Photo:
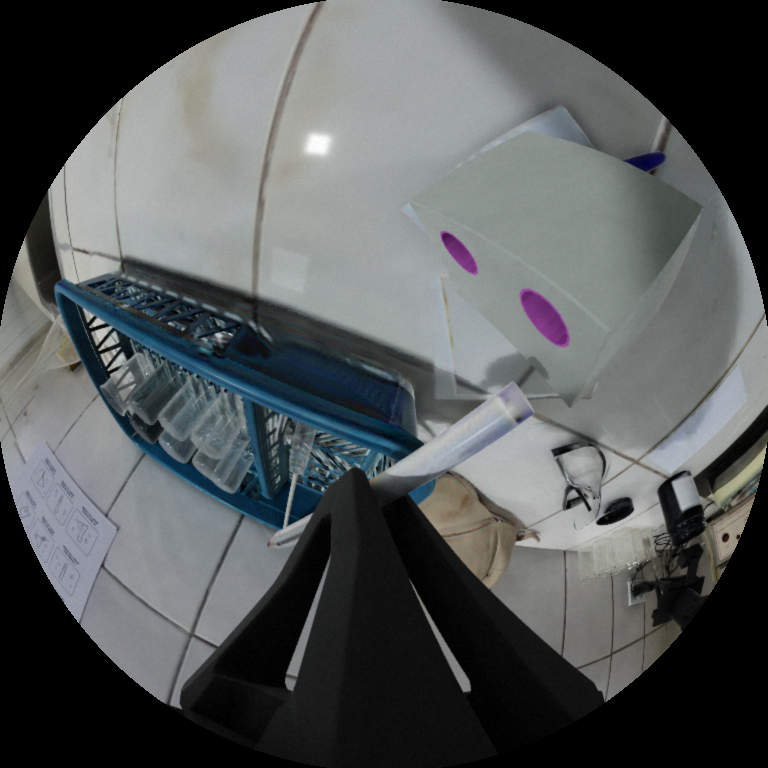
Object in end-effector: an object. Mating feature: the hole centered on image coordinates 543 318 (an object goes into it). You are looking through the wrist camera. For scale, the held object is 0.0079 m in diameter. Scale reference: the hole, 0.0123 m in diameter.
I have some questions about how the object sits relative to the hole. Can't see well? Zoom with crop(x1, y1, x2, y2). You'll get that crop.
crop(350, 210, 640, 500)
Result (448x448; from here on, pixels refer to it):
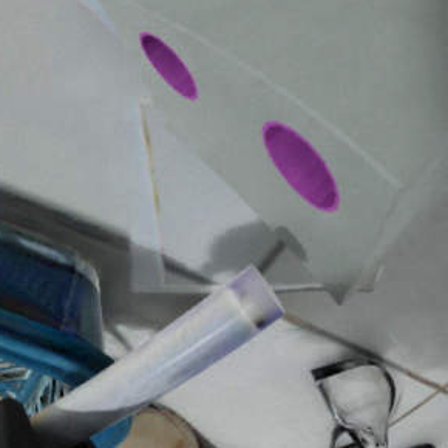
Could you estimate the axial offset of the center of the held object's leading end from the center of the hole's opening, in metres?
0.012
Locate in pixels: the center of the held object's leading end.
(268, 288)
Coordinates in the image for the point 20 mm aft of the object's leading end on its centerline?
(152, 370)
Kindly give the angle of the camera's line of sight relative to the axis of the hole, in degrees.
67
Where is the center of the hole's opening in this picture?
(299, 167)
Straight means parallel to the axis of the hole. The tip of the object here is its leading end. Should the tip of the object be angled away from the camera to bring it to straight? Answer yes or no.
yes
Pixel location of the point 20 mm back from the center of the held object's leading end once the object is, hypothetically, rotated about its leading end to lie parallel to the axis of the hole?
(146, 382)
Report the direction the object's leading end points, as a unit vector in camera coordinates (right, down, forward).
[0.66, -0.60, -0.45]
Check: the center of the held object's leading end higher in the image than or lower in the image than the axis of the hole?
Lower
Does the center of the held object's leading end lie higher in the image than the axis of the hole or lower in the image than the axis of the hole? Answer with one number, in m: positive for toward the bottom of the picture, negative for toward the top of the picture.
0.009
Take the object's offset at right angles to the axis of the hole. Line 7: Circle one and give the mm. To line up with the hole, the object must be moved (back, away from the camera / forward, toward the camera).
Forward, toward the camera, 5 mm
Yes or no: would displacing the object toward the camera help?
Yes
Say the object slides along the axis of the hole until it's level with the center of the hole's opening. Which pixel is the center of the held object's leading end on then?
(333, 230)
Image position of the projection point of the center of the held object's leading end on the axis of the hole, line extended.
(229, 227)
